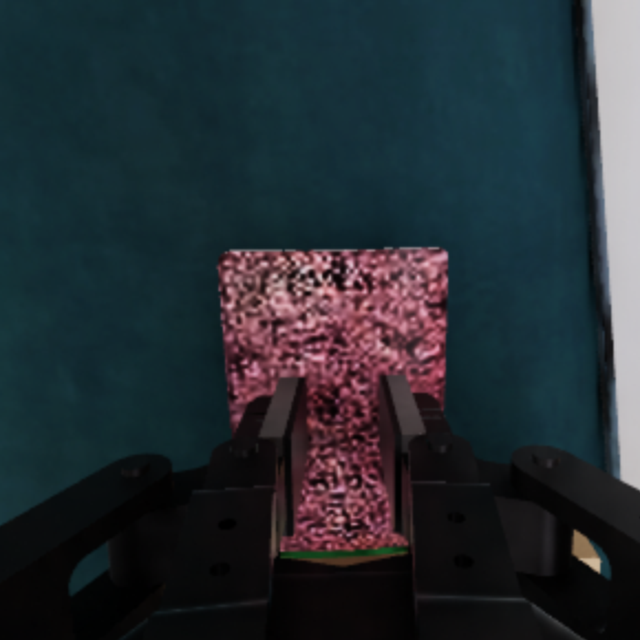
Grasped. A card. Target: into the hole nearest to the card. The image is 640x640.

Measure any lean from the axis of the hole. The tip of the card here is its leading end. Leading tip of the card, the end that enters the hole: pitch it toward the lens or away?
Toward the lens

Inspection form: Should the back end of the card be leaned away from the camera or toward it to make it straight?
The back end should be leaned 4° away from the camera.
